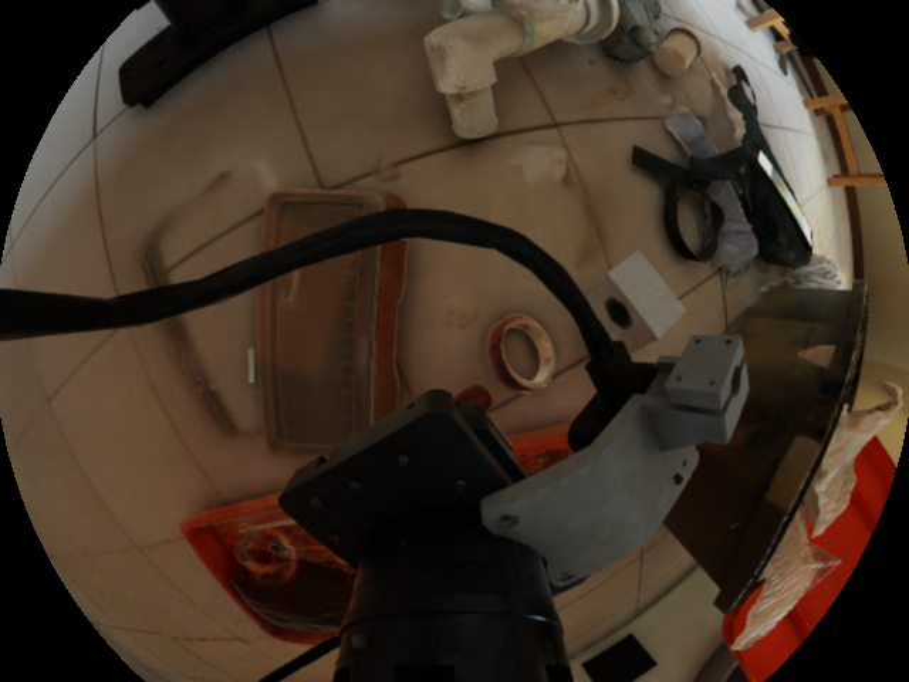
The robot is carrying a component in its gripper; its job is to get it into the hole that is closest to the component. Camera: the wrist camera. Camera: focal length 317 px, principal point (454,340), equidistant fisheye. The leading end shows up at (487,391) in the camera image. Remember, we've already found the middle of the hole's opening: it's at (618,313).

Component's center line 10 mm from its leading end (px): (474,402)
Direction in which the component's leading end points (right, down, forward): [0.78, -0.62, 0.13]
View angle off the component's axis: 84 degrees
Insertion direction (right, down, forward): [0.83, -0.55, 0.11]
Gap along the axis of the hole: 100.9 mm
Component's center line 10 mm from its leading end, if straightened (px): (473,400)
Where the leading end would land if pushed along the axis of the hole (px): (609,301)
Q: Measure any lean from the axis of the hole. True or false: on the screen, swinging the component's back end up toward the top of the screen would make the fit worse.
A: False
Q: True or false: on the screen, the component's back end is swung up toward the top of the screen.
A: False
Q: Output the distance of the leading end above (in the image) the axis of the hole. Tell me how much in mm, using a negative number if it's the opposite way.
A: 9.9
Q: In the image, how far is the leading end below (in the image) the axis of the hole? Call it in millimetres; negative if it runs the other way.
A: -9.9
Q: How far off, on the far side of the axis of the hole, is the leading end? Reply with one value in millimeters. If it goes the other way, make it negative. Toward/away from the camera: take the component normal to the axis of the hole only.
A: 0.0
